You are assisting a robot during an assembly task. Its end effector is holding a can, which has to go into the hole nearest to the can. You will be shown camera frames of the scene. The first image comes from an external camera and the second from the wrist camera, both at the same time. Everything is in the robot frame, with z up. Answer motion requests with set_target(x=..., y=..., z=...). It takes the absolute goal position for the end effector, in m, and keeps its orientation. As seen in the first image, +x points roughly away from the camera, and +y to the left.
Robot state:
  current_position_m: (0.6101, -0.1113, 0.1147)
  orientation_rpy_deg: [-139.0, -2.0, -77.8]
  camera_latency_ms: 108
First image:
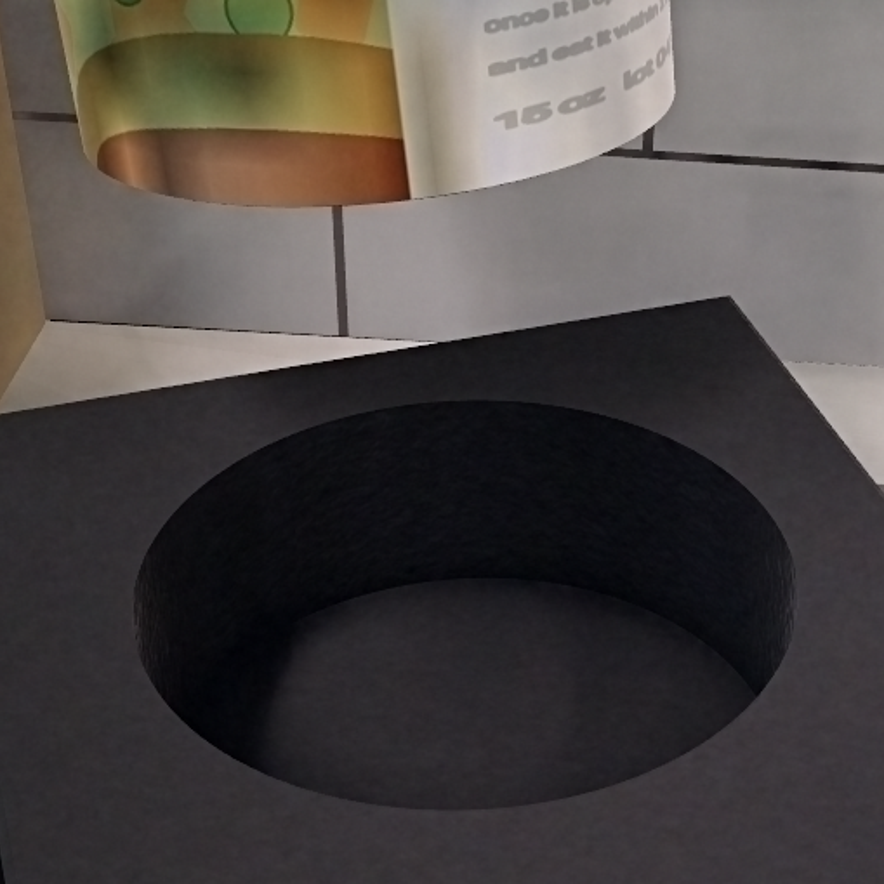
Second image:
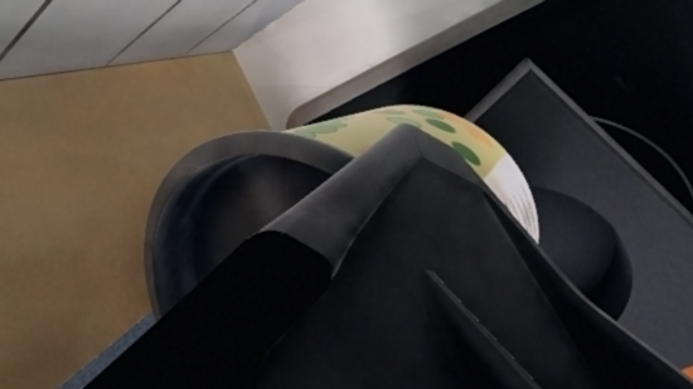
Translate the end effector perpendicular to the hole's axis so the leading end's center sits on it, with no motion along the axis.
set_target(x=0.5687, y=-0.1185, z=0.1147)

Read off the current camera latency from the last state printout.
108 ms
